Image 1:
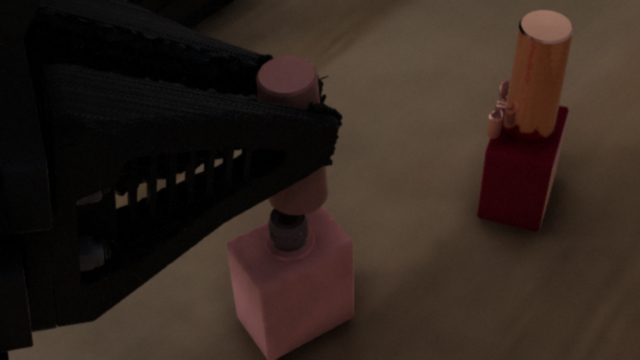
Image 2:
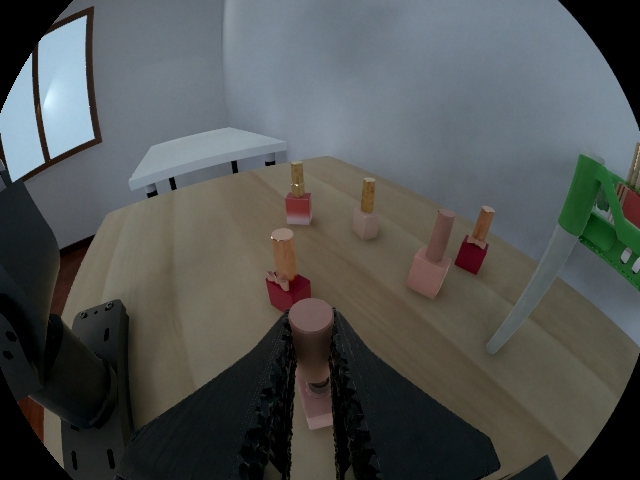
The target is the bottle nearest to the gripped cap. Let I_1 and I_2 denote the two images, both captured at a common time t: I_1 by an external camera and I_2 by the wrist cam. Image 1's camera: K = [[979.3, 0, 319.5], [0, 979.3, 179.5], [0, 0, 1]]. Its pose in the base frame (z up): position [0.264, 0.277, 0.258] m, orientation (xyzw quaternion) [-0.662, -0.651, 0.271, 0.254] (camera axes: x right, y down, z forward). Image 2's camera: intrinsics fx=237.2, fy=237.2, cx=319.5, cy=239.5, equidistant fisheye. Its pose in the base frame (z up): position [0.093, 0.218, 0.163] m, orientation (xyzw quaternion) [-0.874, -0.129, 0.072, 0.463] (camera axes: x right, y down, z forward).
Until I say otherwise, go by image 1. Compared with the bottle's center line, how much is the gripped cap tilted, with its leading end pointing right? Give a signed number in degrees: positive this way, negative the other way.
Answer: 1
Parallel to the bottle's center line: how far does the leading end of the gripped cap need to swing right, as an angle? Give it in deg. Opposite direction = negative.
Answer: -1
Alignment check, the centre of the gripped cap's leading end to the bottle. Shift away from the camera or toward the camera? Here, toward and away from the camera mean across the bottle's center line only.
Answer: Toward
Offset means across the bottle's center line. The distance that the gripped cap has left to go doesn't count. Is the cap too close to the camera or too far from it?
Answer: Too far
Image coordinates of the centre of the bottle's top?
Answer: [287, 216]
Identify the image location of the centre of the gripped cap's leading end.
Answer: [297, 192]
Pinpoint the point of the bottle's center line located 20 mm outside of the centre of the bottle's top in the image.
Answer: [283, 167]
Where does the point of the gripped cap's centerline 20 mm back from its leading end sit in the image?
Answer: [293, 142]
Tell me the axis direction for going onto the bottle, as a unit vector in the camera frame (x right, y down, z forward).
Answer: [0.03, 0.69, 0.72]
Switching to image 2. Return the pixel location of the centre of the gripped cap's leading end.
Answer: [313, 367]
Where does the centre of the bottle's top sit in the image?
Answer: [319, 379]
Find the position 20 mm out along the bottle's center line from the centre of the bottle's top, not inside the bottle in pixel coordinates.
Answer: [318, 361]
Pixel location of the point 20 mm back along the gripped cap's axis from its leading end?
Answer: [312, 347]
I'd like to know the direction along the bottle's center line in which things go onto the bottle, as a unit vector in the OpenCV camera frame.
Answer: [0.01, 0.83, 0.56]
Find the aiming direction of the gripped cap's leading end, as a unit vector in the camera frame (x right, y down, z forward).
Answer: [0.00, 0.82, 0.58]
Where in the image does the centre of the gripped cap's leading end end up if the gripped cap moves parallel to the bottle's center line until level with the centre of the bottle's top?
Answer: [314, 371]
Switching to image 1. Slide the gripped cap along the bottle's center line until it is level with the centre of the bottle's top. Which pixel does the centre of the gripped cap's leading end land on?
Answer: [298, 206]
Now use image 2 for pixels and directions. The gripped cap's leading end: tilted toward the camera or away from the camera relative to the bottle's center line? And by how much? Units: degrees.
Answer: 1° away
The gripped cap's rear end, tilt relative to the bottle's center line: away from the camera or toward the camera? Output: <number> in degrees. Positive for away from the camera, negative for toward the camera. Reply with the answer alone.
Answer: -1
